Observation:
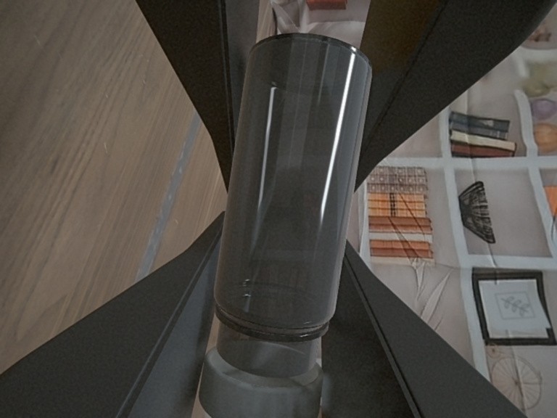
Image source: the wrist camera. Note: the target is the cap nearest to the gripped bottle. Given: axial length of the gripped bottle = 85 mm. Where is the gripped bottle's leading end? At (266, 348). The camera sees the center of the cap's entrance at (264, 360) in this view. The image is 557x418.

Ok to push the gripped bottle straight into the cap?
Not yet. Tilt the gripped bottle's tail end 7.7° away from the camera, pivoting on its leading end. Then push it straight in.
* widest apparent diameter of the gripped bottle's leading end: 101 px
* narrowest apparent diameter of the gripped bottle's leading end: 49 px
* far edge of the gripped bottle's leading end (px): (269, 327)
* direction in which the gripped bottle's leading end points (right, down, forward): [-0.15, 0.99, 0.03]
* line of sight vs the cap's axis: 69.7°
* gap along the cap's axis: 3.7 mm
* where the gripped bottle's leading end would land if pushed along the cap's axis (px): (264, 360)
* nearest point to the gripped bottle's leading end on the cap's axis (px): (266, 347)
